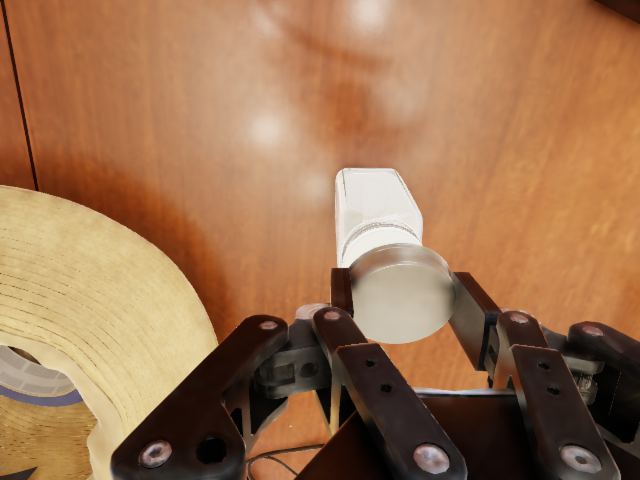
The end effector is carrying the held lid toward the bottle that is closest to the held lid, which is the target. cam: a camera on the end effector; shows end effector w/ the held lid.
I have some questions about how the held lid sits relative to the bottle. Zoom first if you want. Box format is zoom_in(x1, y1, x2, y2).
zoom_in(320, 170, 520, 370)
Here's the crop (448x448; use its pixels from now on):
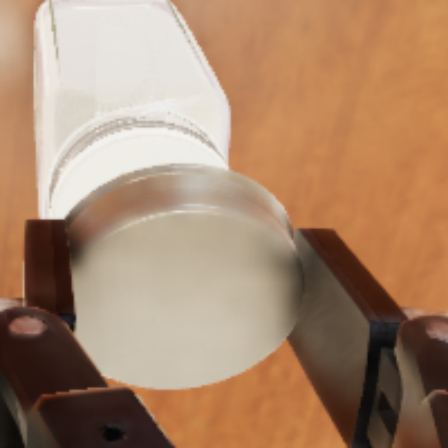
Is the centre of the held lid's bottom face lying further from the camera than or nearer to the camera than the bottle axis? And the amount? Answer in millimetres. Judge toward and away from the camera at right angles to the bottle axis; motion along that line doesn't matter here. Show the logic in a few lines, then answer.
Leading end at [169, 261], bottle at [146, 224]
Gap along the axis ≈ 22.7 mm
Pushed straight on, it lands at [153, 203]
Its miss has a component of 18.2 px nearer to the camera
Scale that way ≈ 4.27 px/mm
Offset = 18.2 / 4.27 = 4.3 mm
=> Nearer, 4.3 mm
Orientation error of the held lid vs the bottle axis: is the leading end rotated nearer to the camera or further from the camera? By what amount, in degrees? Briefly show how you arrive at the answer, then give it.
Leading end at [169, 261]
10 mm back along its center line: [178, 299]
If it were straight, that would be at [178, 291]
The difference has a component of 8.0 px further from the camera
At about 4.86 px/mm, that's 8.0 / 4.86 = 1.6 mm
Its rear end leans asin(1.6 / 10) = 9° that way, so its leading end points nearer to the camera
=> Nearer, 9°
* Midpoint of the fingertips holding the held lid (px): [169, 270]
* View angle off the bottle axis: 30°
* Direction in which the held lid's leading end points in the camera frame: [0.00, -0.56, 0.83]
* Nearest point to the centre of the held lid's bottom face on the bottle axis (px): [162, 283]
